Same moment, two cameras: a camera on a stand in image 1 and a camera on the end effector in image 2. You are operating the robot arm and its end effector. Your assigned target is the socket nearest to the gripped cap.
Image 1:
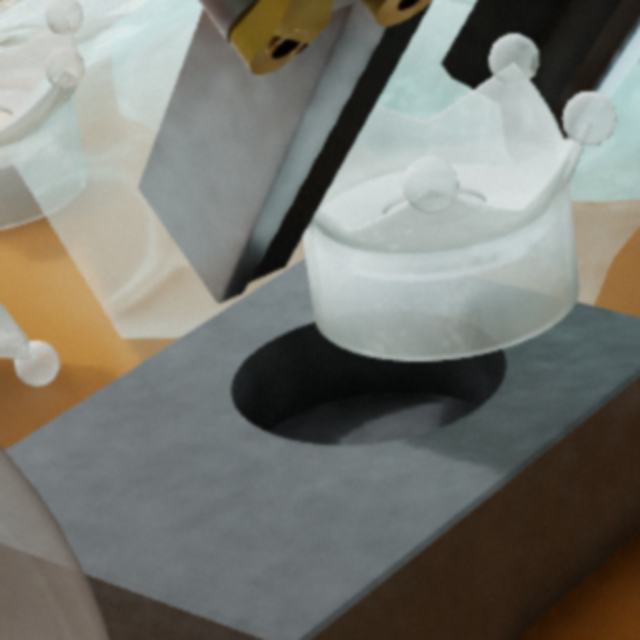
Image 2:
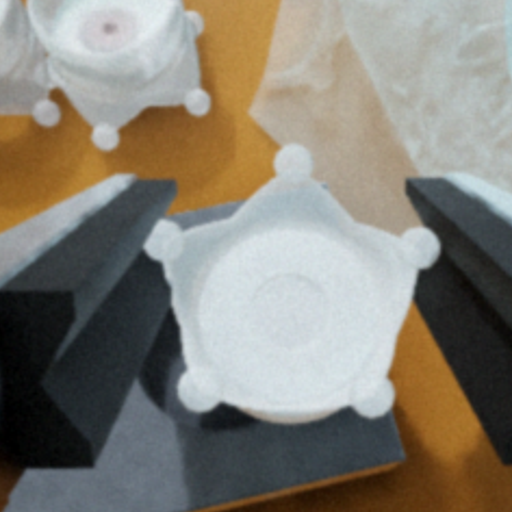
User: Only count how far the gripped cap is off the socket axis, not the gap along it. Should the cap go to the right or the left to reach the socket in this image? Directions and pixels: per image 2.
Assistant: The left

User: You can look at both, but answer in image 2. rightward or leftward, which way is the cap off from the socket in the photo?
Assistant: rightward

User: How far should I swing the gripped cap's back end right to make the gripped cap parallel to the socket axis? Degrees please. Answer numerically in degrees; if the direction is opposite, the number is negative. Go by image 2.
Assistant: 0

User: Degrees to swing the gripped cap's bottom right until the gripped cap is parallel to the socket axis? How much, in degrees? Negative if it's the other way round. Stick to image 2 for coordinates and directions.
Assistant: 0

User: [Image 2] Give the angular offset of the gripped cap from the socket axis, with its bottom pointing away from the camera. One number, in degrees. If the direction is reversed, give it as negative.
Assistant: -2

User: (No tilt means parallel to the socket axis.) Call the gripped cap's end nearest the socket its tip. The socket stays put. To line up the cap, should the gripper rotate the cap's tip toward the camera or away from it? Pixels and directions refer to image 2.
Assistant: Rotate the tip 2° away from the camera.
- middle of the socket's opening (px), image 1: (368, 375)
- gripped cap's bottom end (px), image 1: (446, 300)
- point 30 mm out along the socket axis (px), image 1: (345, 184)
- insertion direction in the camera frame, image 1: [0.11, 0.90, 0.42]
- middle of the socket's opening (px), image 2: (220, 340)
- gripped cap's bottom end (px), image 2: (289, 333)
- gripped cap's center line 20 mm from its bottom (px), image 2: (289, 300)
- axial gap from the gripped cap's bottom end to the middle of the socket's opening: 5.7 mm
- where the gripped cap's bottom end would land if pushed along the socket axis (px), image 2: (289, 340)
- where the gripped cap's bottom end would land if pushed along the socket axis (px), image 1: (450, 335)
